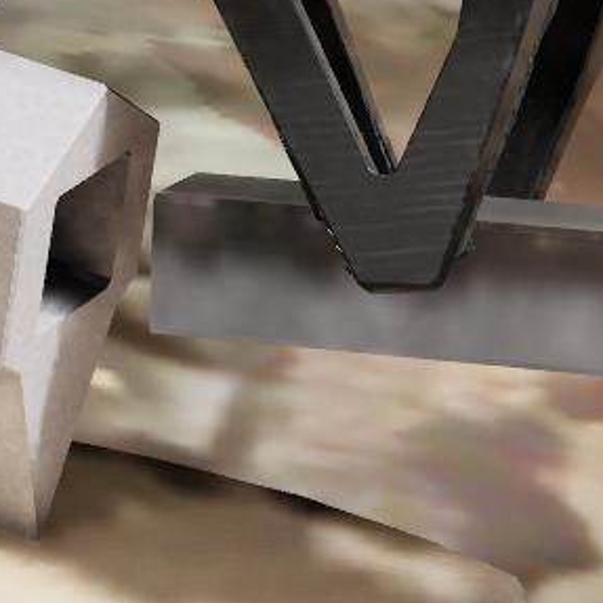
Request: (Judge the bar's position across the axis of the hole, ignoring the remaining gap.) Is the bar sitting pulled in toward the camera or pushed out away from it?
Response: Pushed out away from the camera, 4.3 mm.
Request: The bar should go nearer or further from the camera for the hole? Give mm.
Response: Nearer, 4.3 mm.
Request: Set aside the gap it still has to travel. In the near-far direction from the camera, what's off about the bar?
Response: It's too far from the camera.
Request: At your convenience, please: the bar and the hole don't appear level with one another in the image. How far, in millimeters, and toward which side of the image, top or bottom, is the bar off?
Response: Toward the top, 3.0 mm
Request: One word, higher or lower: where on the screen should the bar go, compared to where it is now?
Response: lower
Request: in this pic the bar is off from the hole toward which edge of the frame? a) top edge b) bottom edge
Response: a
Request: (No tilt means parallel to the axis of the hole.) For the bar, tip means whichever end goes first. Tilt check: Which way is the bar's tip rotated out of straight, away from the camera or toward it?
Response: The tip is rotated 3° toward the camera.
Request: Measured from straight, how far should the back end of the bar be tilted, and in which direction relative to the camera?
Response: 3°, toward the camera
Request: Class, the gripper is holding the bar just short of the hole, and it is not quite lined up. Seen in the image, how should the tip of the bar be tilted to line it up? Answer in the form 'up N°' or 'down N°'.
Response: up 13°
